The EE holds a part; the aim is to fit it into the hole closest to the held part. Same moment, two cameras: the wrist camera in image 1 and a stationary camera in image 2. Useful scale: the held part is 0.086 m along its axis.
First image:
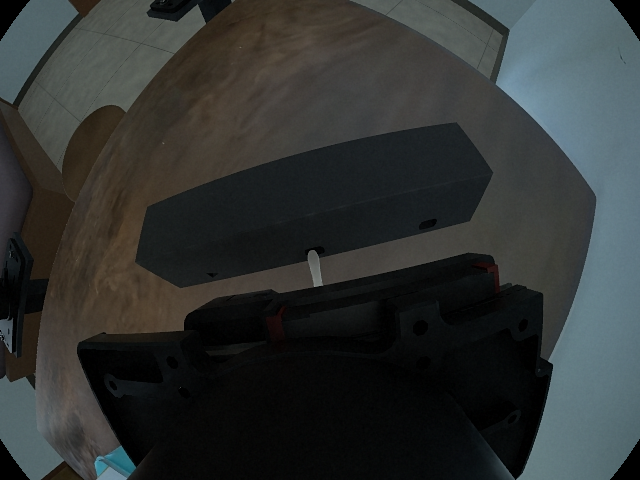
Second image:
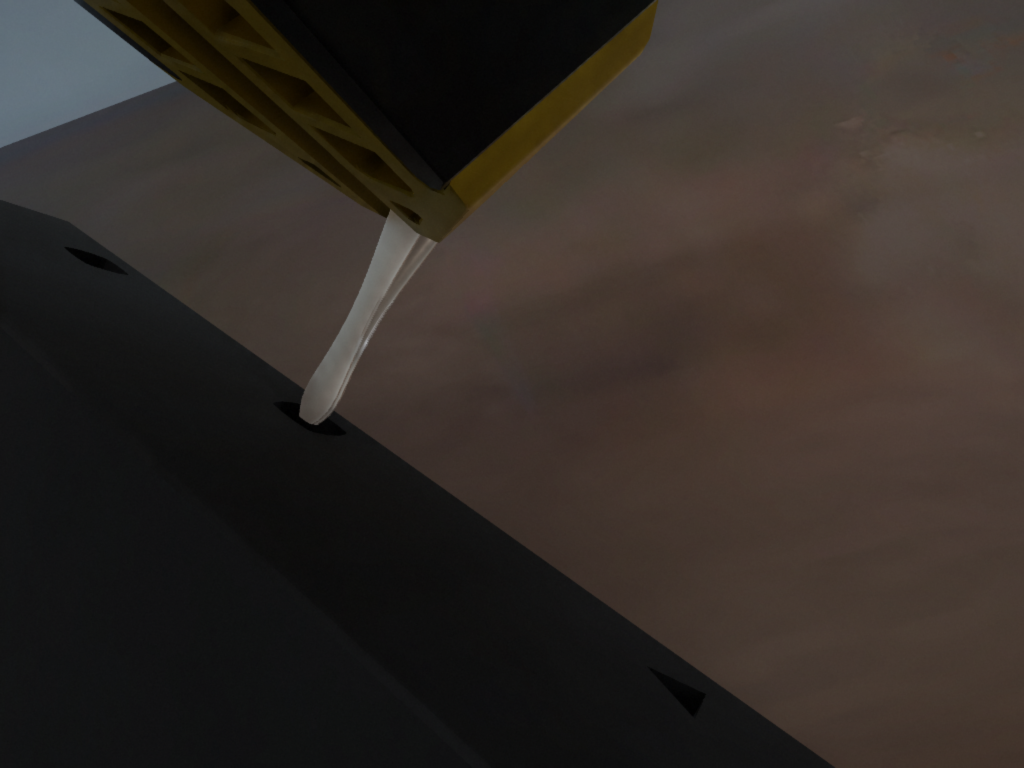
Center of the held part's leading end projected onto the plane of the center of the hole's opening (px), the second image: x=307, y=421
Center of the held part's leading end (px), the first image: x=311, y=250
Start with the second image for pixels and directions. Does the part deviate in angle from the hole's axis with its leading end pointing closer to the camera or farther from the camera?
Closer
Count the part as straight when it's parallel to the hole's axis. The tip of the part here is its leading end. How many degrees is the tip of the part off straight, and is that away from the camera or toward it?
5°, toward the camera
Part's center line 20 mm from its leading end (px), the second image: x=368, y=311
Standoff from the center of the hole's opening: 0 mm
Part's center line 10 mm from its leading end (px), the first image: x=314, y=267
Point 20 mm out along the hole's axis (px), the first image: x=320, y=283
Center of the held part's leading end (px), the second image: x=308, y=420
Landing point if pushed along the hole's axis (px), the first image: x=311, y=250
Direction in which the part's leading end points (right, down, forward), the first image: [-0.18, -0.89, 0.41]
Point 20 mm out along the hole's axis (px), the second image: x=362, y=309
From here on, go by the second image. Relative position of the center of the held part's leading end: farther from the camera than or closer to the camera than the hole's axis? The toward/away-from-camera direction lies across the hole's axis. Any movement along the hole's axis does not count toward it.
Closer
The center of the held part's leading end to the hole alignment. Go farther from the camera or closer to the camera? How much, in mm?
2 mm farther
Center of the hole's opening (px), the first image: x=314, y=251
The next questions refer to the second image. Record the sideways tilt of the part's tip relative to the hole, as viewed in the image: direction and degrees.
Left, 3°
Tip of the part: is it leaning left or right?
Left.
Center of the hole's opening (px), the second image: x=310, y=418
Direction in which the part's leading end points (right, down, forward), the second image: [-0.49, 0.87, 0.02]
